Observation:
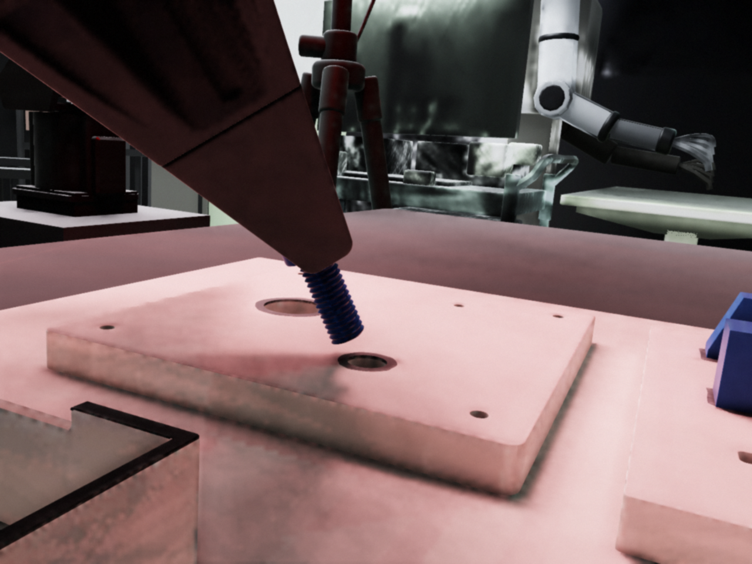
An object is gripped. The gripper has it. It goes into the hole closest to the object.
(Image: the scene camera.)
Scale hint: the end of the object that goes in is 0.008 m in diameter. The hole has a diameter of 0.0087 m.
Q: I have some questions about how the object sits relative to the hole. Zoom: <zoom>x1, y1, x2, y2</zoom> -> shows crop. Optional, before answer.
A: <zoom>270, 250, 410, 390</zoom>
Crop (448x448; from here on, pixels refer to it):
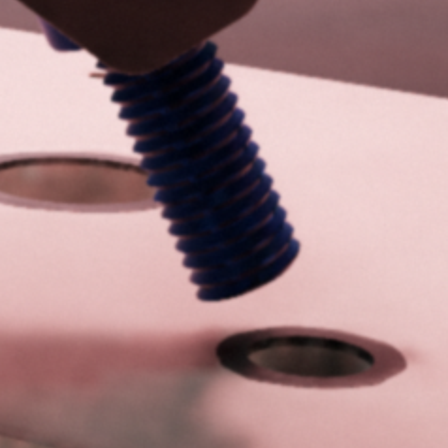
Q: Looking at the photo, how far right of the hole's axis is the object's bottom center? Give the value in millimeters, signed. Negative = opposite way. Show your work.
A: Bottom at [249, 273], hole at [310, 356]
Gap along the axis ≈ 4.4 mm
Pushed straight in, it lands at [245, 333]
Its miss has a component of 66.0 px left
Scale that way ≈ 14.46 px/mm
Offset = 66.0 / 14.46 = 4.6 mm
Answer: -4.6
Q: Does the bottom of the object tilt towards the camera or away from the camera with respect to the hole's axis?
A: Away
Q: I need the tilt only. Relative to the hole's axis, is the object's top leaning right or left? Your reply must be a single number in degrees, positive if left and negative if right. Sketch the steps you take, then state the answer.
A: Bottom at [249, 273]
10 mm back along its center line: [195, 145]
If it were straight, that would be at [259, 133]
The difference has a component of 63.2 px left
At about 14.59 px/mm, that's 63.2 / 14.59 = 4.3 mm
Its top leans asin(4.3 / 10) = 25° that way, so its bottom points right
Answer: 25
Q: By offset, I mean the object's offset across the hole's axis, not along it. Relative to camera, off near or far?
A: Far
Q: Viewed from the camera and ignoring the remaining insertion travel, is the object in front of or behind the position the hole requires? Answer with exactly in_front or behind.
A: behind
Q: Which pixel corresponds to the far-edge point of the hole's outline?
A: [310, 336]
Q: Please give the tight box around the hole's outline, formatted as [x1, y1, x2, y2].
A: [245, 336, 374, 377]
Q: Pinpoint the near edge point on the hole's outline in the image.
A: [309, 377]
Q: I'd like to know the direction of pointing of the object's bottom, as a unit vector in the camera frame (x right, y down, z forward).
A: [0.36, 0.89, 0.26]
